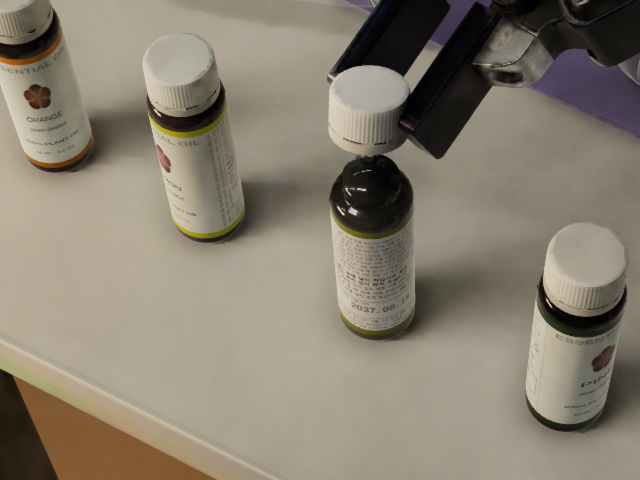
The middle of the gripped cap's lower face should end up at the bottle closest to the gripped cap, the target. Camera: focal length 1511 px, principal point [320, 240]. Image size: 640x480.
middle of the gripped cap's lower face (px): [368, 129]
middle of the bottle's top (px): [370, 176]
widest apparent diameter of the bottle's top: 58 px
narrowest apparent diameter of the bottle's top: 46 px
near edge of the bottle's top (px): [371, 200]
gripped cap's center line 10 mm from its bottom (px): [369, 99]
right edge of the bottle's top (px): [400, 174]
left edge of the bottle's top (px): [341, 177]
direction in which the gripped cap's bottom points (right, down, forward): [0.00, 0.73, 0.69]
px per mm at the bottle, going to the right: 3.6
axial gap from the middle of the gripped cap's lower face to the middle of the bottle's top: 20.9 mm
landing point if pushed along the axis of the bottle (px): [371, 177]
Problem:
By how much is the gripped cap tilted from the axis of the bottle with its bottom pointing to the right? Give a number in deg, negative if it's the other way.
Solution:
-3
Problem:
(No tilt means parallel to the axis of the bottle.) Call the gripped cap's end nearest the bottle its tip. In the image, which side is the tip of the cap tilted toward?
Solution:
Left
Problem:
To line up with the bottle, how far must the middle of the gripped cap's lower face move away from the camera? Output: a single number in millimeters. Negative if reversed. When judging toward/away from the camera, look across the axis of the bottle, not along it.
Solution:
0.4
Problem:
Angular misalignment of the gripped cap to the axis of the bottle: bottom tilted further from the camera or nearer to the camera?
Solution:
nearer
